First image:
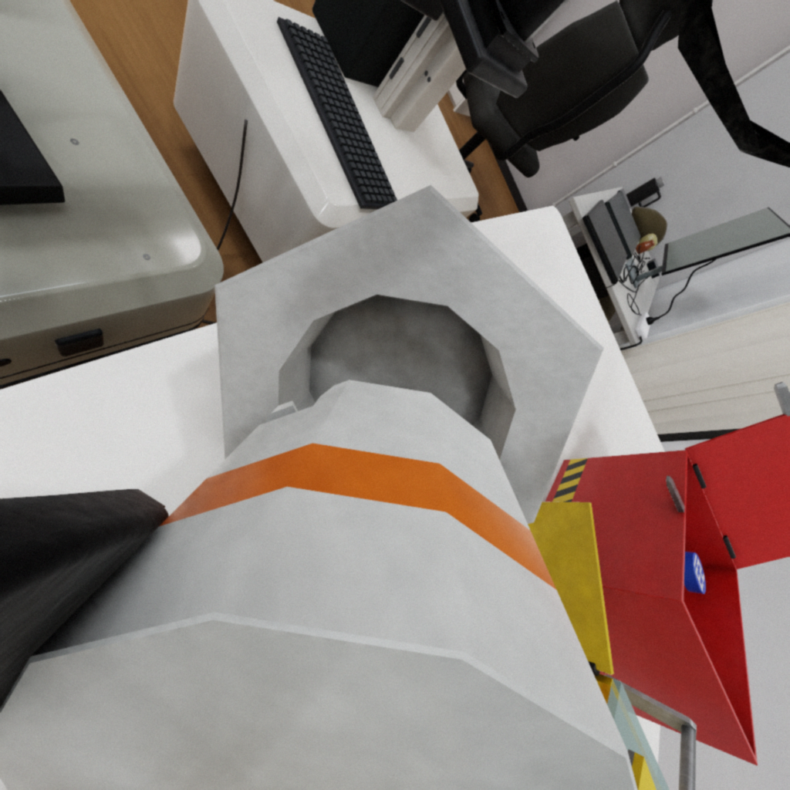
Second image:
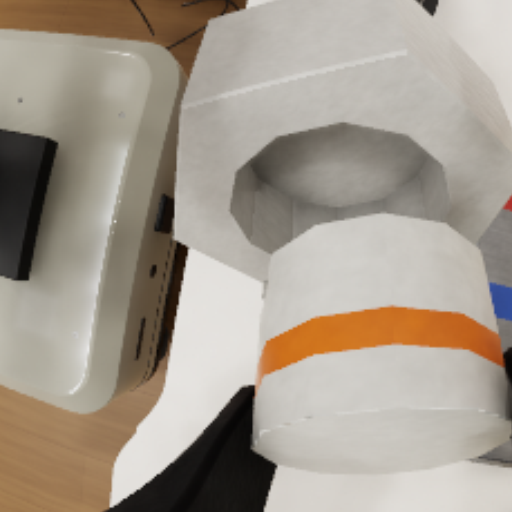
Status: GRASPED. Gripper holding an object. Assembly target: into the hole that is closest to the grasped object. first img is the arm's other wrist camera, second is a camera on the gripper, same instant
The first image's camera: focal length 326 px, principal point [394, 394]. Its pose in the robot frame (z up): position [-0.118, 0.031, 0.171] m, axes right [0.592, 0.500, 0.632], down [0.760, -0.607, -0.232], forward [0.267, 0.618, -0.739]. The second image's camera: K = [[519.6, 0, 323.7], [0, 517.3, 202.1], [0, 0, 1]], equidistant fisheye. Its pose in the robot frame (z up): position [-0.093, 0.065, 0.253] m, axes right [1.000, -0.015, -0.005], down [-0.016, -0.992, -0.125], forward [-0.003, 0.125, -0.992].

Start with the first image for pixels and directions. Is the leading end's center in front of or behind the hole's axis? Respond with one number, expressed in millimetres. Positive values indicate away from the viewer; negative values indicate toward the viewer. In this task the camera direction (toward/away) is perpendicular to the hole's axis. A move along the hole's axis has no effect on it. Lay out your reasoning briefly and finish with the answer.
The first image: leading end at [371, 507], hole at [392, 418]
The second image: leading end at [374, 284], hole at [341, 209]
Let g be the gap along the axis, d the offset away from the first image's camera, and s the offset to the right in the first image
s ≈ -1.5 mm
In the first image it looks 21.5 mm out along the axis: 0.44 g + 0.9 d + 0.02 s = 21.5
In the second image it looks 22.2 mm out along the axis: 0.76 g + 0.48 d - 0.44 s = 22.2
Solving: g = 19.1 mm, d = 14.6 mm
=> 14.6
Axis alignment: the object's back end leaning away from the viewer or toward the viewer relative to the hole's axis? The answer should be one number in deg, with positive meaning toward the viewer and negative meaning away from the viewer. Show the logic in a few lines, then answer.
Leading end at [371, 507]
30 mm back along its center line: [347, 641]
If it were straight, that would be at [346, 643]
The difference has a component of 1.4 px toward the viewer
At about 4.17 px/mm, that's 1.4 / 4.17 = 0.3 mm
Its back end leans asin(0.3 / 30) = 1° that way, so its leading end points away from the viewer
=> 1
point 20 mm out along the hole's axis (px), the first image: [386, 458]
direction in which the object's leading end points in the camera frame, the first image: [0.06, -0.36, 0.93]
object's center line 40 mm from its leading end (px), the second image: [382, 418]
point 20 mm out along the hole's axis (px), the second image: [343, 265]
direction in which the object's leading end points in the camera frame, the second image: [0.00, -0.75, 0.67]
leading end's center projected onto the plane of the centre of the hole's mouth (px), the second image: [370, 232]
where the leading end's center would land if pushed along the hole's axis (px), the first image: [379, 461]
